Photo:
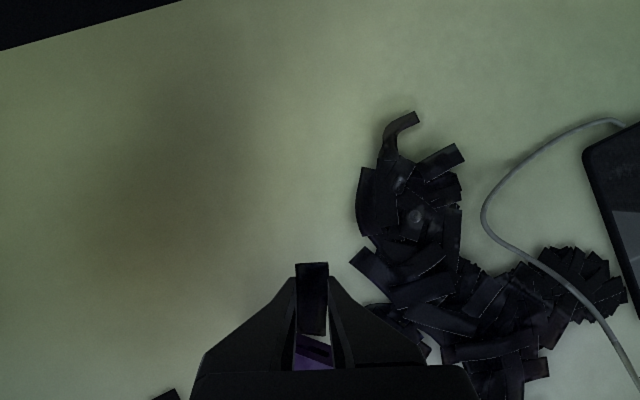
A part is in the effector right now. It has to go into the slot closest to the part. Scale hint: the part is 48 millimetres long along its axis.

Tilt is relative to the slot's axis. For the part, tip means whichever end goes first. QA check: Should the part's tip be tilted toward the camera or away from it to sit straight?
The tip should be tilted 9° toward the camera.
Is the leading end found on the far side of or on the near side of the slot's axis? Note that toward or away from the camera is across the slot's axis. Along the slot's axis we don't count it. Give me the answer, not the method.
far side
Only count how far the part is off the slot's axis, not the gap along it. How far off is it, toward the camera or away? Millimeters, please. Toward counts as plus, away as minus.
-5.7 mm
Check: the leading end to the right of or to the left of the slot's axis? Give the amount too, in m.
left, 0.0035 m
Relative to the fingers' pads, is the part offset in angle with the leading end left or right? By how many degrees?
left, 3°
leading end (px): x=311, y=334
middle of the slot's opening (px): x=312, y=349
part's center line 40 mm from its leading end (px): x=313, y=276
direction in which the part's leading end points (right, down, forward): [-0.04, 0.88, 0.48]
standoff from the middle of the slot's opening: 0.0029 m
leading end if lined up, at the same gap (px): x=314, y=345
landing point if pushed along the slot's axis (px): x=309, y=338
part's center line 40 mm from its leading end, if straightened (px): x=334, y=274
